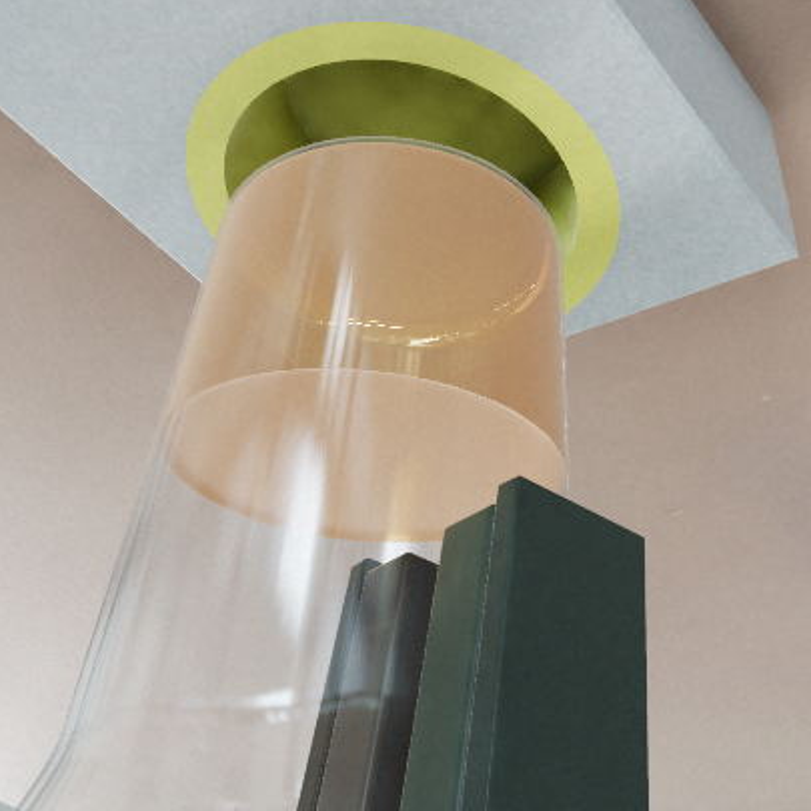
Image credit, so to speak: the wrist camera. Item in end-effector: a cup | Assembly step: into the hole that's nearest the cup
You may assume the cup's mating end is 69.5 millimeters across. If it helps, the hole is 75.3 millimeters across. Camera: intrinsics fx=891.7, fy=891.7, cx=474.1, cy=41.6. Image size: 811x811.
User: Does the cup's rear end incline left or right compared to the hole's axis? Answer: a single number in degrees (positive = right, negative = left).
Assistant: 7
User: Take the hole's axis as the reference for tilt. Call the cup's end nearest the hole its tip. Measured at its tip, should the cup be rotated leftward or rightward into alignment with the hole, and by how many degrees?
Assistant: Rightward, 7°
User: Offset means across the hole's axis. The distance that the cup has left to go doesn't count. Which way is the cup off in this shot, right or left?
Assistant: It's off to the right.
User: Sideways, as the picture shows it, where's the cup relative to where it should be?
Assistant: Too far right
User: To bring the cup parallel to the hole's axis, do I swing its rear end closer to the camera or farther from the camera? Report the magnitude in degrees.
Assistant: 6 deg closer
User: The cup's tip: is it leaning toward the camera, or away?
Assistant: toward
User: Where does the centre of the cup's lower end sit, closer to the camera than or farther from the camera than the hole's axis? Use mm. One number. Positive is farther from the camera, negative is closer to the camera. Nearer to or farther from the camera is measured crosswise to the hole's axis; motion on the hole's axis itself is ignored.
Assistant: 4.1
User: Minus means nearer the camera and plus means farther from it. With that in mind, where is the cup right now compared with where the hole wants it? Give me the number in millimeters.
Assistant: +4.1 mm
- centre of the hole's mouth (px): (398, 206)
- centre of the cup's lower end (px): (393, 237)
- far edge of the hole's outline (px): (366, 315)
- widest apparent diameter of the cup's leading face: 321 px
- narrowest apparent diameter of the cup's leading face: 190 px
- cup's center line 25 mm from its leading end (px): (379, 349)
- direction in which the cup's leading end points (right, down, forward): [0.04, -0.67, 0.74]
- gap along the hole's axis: 5.0 mm
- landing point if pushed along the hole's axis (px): (398, 220)
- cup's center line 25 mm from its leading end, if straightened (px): (364, 337)
